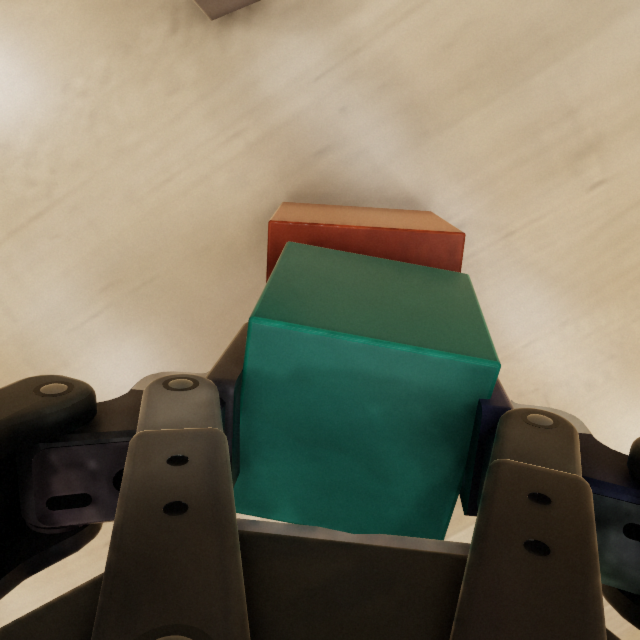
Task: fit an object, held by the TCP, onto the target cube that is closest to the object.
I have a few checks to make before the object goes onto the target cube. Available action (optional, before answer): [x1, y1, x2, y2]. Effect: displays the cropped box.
[240, 140, 590, 490]
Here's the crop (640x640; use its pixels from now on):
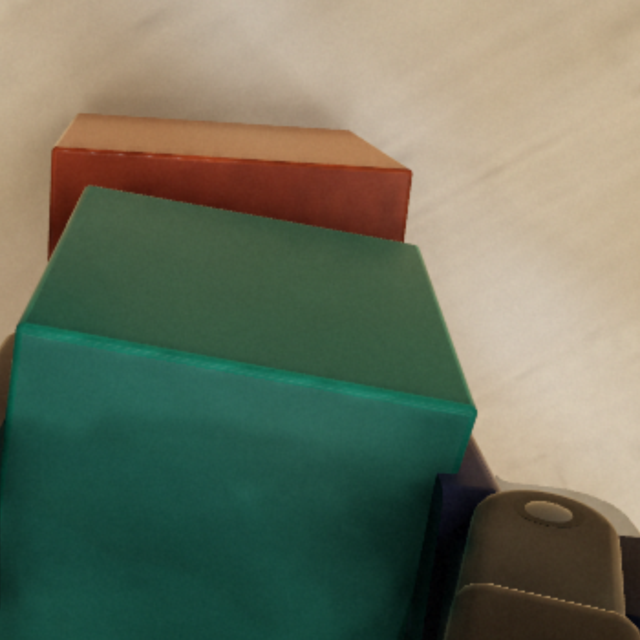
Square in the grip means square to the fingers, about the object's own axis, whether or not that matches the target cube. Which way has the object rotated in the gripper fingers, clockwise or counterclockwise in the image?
Clockwise
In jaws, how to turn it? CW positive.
-6°
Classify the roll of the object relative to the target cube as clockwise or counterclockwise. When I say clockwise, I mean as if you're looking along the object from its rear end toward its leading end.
clockwise
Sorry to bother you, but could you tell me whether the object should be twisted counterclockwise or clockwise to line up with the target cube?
Counterclockwise
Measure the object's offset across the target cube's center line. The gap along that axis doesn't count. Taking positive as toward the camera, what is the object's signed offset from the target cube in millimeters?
-2.7 mm
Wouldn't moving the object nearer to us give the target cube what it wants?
Yes
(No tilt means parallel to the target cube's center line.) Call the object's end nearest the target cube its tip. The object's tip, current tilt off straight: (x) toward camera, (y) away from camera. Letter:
x
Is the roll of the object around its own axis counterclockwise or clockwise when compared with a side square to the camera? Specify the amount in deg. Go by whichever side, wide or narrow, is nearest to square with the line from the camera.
clockwise, 7 degrees
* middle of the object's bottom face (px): x=221, y=363
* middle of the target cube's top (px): x=218, y=334
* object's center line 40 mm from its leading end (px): x=210, y=532
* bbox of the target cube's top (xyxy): [37, 145, 416, 505]
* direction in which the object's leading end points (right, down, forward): [0.09, -0.42, 0.90]
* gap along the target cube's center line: 5.1 mm
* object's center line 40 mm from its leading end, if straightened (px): x=244, y=482
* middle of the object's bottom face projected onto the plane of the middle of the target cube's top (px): x=219, y=352
